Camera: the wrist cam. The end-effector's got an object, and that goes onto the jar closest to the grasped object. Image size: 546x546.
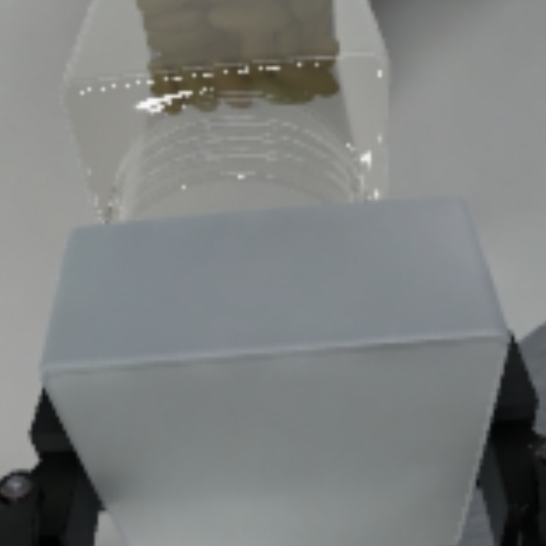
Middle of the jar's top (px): (238, 283)
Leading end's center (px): (279, 342)
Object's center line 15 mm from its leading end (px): (283, 418)
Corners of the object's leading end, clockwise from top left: (63, 226), (470, 193), (438, 428), (143, 449)
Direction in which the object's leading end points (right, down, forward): [-0.05, -0.76, 0.65]

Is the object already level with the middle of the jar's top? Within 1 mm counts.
No
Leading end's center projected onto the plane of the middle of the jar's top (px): (277, 302)
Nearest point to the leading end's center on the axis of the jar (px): (239, 324)
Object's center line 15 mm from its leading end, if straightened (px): (284, 418)

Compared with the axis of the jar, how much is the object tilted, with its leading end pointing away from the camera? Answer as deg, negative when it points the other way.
0

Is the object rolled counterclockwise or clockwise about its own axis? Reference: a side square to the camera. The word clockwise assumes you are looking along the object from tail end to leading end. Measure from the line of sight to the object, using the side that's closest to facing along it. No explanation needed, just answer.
Counterclockwise

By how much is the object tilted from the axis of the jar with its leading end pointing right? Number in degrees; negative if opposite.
0

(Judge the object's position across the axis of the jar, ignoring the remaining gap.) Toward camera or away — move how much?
4.9 mm toward the camera.

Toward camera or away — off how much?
4.9 mm away from the camera.

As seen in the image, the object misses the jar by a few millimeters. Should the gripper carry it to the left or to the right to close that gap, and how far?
To the left, 6.4 mm

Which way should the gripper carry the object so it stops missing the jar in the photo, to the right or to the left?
It should carry it to the left.
